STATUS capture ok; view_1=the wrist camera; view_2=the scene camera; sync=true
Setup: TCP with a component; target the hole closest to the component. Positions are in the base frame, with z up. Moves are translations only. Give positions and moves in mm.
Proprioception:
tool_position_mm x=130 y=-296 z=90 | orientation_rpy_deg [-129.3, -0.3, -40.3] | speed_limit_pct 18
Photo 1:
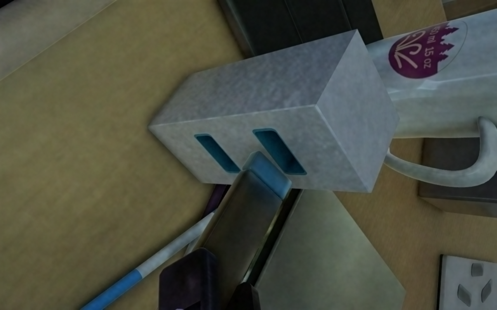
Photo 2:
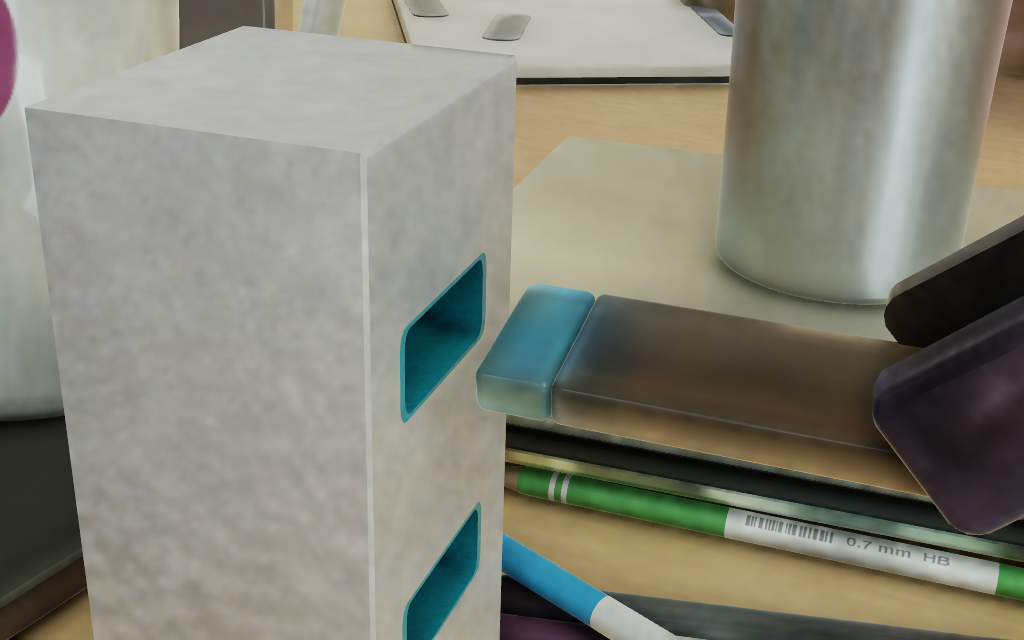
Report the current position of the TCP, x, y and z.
x=130 y=-296 z=90
